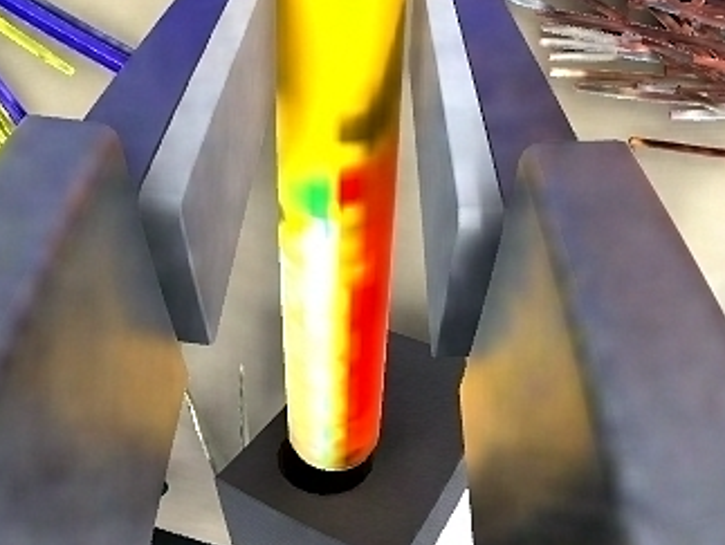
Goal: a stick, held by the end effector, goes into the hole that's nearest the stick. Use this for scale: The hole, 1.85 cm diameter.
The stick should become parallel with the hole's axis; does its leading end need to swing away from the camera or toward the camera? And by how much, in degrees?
1 degree away
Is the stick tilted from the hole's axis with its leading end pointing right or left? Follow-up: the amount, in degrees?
1 degree left
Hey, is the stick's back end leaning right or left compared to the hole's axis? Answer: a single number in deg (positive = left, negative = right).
-1
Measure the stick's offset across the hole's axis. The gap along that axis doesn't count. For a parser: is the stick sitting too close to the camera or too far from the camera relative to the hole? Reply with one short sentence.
It is too far from the camera.
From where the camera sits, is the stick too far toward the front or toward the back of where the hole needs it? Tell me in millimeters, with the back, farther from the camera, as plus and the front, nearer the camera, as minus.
+2.1 mm
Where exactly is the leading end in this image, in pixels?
(333, 441)
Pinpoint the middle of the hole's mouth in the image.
(325, 457)
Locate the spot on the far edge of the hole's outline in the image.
(324, 422)
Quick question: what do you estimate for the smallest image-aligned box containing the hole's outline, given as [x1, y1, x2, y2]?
[277, 423, 373, 494]
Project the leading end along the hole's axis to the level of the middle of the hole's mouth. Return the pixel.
(333, 449)
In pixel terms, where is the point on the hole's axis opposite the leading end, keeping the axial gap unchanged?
(325, 449)
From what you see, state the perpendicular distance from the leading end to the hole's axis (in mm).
2.7
